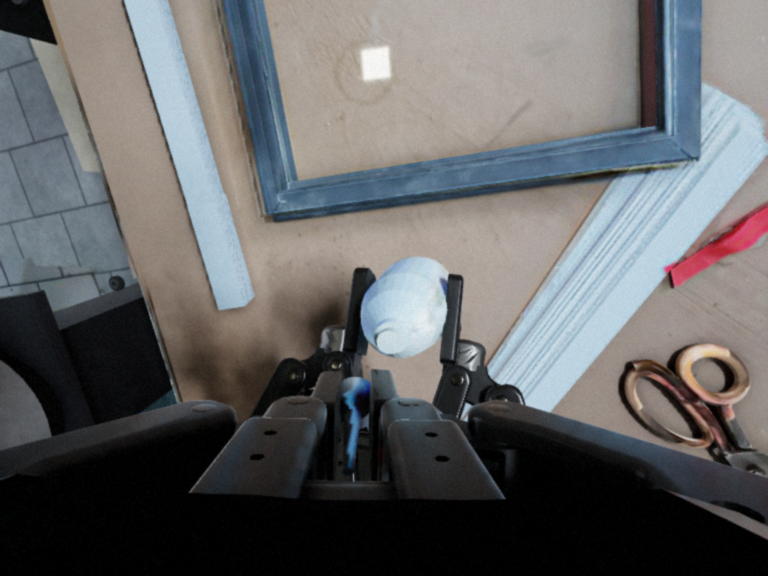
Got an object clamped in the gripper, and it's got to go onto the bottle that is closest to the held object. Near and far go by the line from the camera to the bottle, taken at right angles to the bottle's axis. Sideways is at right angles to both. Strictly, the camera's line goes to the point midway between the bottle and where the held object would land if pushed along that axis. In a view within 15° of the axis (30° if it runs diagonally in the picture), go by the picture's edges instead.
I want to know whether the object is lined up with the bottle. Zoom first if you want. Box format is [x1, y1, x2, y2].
[230, 300, 450, 520]
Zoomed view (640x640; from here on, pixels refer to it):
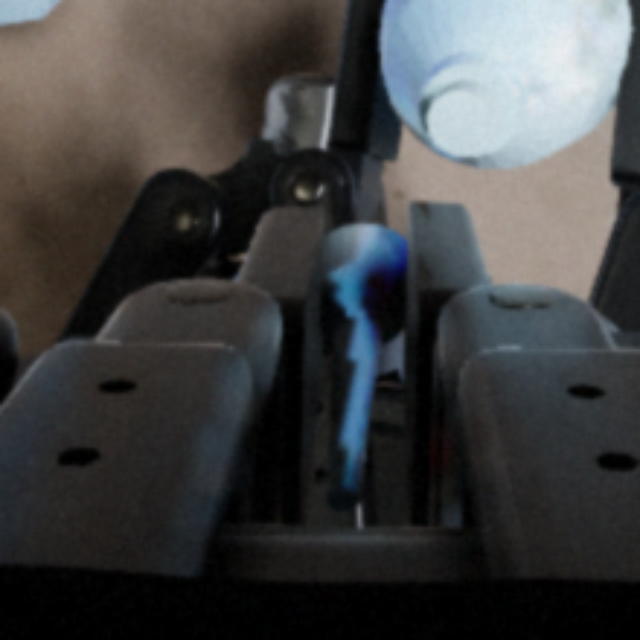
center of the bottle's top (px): (461, 124)
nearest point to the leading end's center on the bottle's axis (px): (415, 212)
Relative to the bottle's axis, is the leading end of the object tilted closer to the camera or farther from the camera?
closer
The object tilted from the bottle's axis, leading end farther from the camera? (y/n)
no
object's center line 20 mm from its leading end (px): (350, 402)
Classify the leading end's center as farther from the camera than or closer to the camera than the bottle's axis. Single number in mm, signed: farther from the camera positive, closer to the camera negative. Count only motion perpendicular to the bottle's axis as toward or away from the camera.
9.7
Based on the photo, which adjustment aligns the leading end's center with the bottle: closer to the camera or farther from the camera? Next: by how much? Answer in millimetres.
9.7 mm closer
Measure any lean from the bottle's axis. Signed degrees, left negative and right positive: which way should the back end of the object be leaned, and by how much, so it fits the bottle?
-14°
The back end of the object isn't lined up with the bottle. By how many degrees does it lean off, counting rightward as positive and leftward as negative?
+14°
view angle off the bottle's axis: 25°
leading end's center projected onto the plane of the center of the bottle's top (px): (416, 178)
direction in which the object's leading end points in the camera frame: [0.01, -0.41, 0.91]
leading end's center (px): (363, 272)
